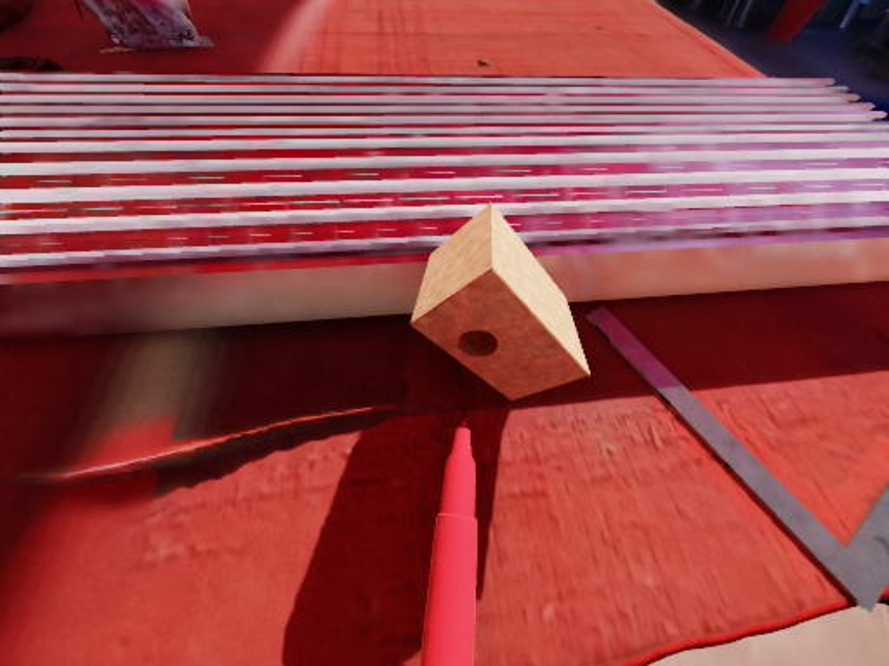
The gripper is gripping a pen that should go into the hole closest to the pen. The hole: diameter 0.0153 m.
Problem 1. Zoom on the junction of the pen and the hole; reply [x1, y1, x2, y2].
[350, 240, 650, 540]
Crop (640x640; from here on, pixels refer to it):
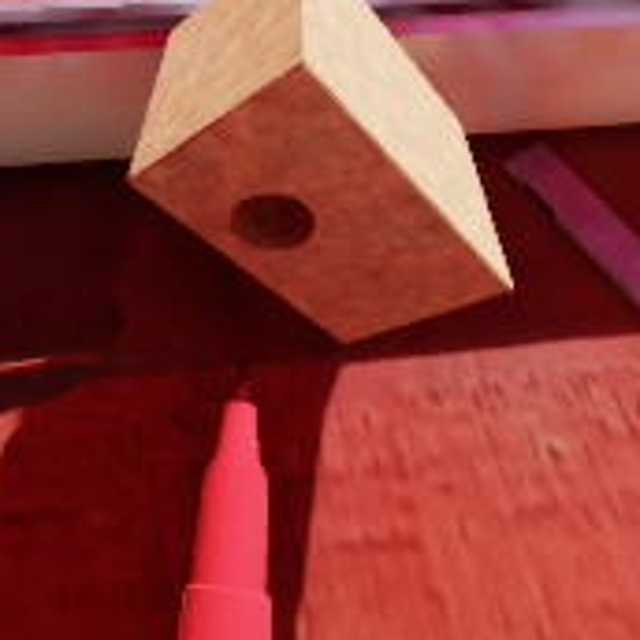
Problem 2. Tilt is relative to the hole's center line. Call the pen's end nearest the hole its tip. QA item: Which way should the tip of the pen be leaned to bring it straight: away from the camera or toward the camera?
The tip should be leaned 5° away from the camera.
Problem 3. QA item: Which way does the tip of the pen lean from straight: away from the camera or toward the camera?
The tip leans 5° toward the camera.
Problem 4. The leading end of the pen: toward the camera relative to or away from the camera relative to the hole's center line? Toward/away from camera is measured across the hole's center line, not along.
Away
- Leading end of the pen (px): [244, 356]
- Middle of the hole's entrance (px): [271, 223]
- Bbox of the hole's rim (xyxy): [228, 193, 315, 250]
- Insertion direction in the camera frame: [0.11, -0.72, 0.69]
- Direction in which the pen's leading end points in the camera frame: [0.11, -0.78, 0.62]
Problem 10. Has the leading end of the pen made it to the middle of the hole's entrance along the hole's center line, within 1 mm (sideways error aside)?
No
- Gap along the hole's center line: 22 mm
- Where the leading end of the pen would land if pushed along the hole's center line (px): [251, 248]
